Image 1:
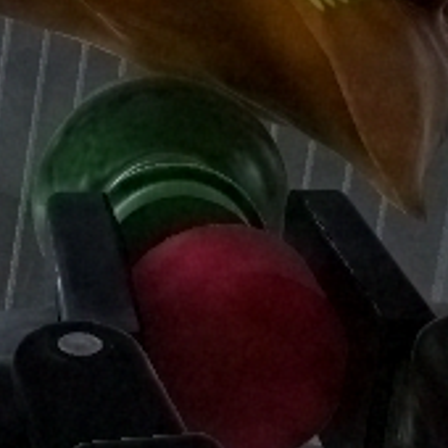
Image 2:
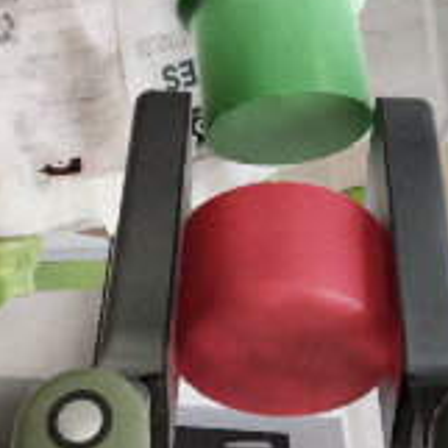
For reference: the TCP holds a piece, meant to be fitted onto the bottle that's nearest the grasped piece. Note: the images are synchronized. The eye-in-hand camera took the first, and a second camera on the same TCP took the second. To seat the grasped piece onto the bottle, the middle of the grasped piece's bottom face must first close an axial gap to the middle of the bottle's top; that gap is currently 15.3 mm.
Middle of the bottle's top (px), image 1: (181, 280)
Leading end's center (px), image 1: (213, 320)
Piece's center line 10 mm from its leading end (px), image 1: (233, 363)
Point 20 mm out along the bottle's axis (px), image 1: (189, 309)
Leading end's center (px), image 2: (282, 248)
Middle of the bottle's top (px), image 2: (289, 131)
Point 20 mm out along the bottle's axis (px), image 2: (312, 293)
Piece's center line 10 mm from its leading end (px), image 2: (280, 326)
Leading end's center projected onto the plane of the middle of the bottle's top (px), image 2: (266, 126)
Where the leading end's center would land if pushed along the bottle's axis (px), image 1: (205, 297)
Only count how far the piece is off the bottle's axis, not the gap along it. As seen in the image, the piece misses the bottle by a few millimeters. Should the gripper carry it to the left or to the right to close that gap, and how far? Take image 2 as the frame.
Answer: To the right, 2.7 mm
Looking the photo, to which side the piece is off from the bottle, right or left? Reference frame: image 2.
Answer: Left
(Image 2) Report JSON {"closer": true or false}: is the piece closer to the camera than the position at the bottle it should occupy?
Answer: {"closer": true}
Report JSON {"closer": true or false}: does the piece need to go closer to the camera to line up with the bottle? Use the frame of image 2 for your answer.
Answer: {"closer": false}
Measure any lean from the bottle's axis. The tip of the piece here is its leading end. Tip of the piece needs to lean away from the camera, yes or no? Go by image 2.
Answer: No
